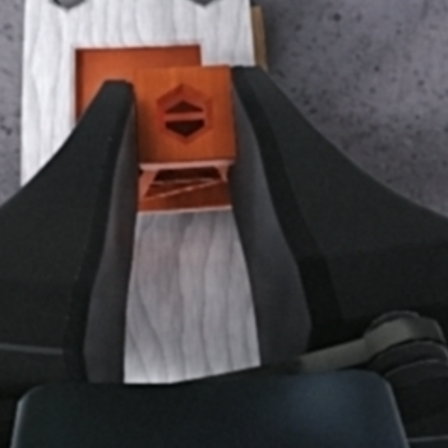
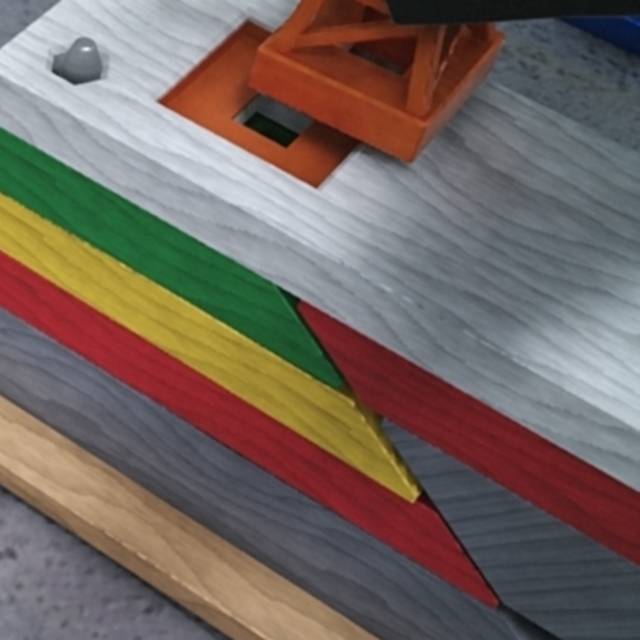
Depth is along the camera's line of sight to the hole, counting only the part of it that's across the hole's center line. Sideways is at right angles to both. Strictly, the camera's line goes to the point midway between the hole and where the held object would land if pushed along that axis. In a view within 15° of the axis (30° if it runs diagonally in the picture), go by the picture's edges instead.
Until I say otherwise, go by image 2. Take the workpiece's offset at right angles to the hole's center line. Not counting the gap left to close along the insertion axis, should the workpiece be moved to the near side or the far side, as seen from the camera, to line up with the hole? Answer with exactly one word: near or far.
near
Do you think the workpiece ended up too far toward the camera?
No
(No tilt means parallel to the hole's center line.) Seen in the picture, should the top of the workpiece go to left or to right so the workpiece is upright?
right
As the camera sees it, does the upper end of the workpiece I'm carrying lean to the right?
No
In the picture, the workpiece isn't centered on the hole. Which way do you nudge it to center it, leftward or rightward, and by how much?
Leftward, 12.7 mm
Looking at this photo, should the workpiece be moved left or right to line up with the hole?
It should be moved left.
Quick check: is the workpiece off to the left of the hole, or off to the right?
It's off to the right.
